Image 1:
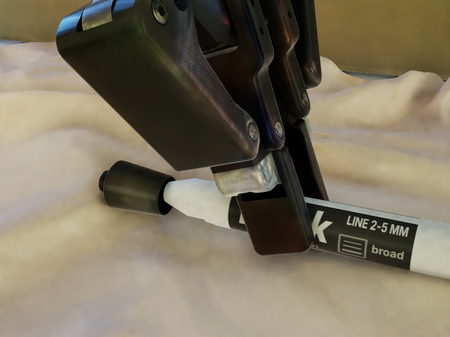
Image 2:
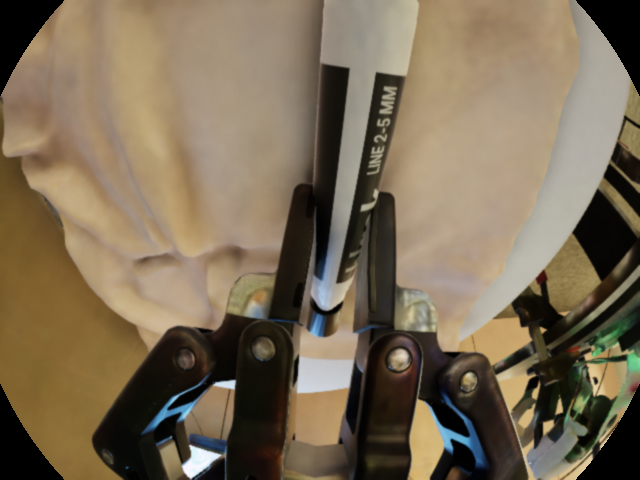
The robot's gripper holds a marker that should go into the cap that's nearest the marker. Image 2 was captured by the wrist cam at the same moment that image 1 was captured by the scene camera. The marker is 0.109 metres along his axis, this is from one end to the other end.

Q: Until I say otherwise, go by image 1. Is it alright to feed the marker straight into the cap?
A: Not yet. Shift the marker 2 mm toward the bottom of the picture and 1 mm further from the camera. Then slide it straight in.
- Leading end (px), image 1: (168, 191)
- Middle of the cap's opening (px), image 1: (167, 195)
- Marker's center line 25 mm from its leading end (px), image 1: (228, 204)
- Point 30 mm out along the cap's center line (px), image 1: (239, 212)
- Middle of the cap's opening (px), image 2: (326, 299)
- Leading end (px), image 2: (326, 302)
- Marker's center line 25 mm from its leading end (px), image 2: (332, 270)
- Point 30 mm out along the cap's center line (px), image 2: (334, 257)
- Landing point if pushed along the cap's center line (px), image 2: (325, 303)
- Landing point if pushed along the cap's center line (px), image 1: (167, 191)
